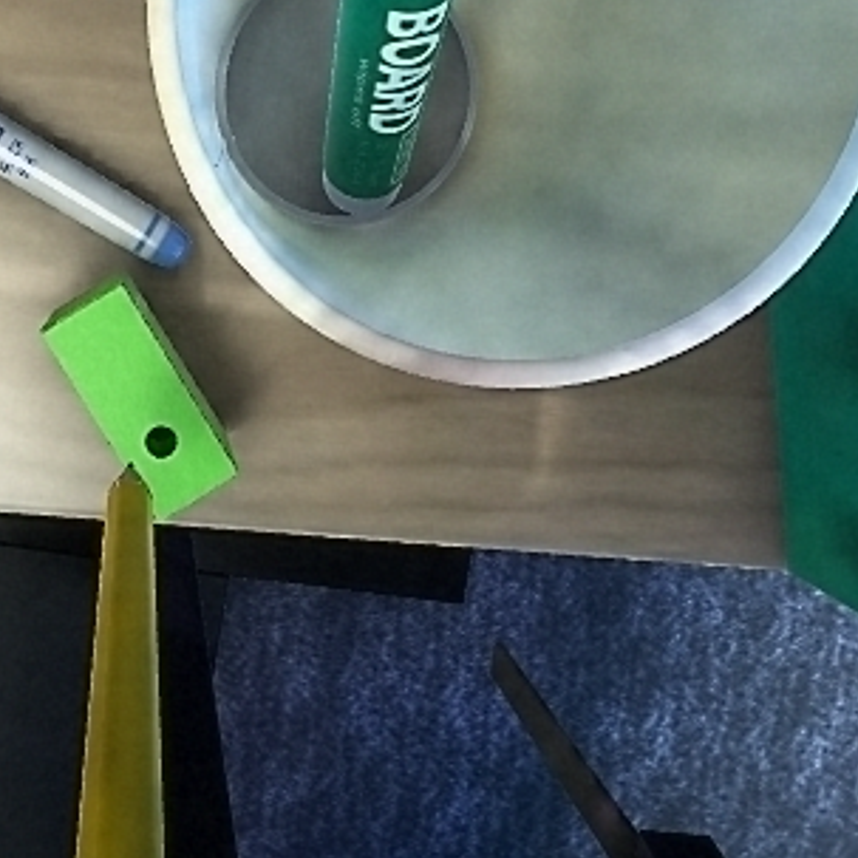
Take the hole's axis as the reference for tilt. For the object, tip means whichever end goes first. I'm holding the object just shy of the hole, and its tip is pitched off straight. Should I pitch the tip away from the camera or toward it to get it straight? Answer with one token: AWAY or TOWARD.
AWAY
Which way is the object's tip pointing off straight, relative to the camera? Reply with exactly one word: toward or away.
toward
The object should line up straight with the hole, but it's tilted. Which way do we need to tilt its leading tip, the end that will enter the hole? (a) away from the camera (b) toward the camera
a
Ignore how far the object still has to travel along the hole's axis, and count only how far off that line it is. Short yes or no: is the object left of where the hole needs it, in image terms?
Yes
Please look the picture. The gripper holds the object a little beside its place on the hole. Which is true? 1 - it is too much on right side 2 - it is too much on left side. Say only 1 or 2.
2
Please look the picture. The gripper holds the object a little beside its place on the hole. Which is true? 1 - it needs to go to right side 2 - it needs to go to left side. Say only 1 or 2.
1
